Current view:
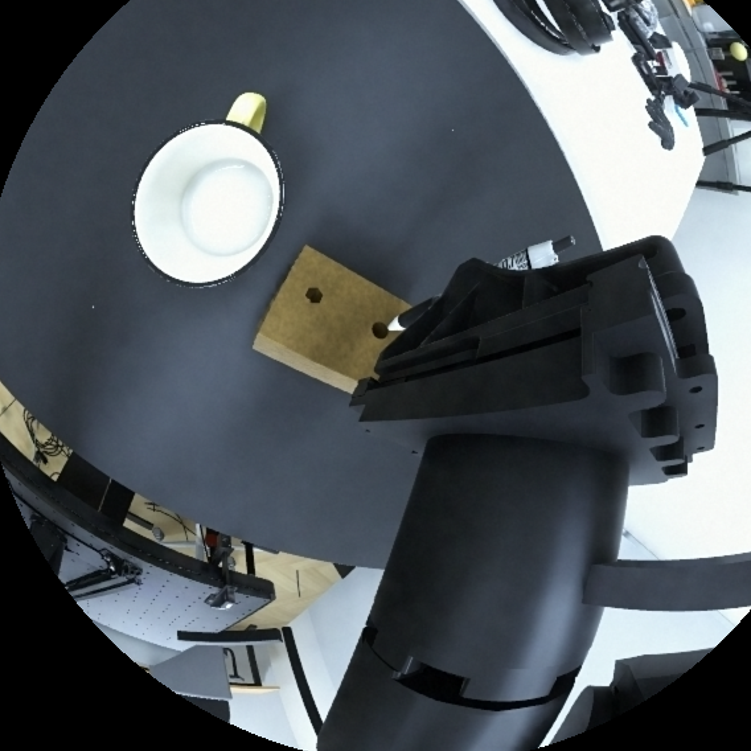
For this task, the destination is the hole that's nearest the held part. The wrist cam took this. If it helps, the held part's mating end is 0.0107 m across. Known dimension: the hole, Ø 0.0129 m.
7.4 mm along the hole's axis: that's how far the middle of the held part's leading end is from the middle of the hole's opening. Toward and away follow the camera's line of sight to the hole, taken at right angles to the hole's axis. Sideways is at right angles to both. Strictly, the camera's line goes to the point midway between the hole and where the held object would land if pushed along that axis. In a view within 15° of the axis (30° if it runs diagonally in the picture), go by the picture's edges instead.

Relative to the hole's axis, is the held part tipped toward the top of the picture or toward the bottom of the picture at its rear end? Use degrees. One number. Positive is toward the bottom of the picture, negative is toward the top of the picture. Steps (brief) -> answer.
Leading end at (390, 327)
50 mm back along its center line: (434, 306)
If it were straight, that would be at (433, 304)
The difference has a component of 1.9 px toward the bottom of the picture
At about 1.73 px/mm, that's 1.9 / 1.73 = 1.1 mm
Its rear end leans asin(1.1 / 50) = 1° that way, so its leading end points toward the top of the picture
=> +1
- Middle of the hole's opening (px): (380, 330)
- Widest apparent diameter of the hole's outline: 18 px
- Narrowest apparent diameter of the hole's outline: 15 px
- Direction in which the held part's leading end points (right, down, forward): [-0.58, 0.25, 0.77]
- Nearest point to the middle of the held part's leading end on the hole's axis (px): (384, 327)
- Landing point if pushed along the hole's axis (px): (385, 330)
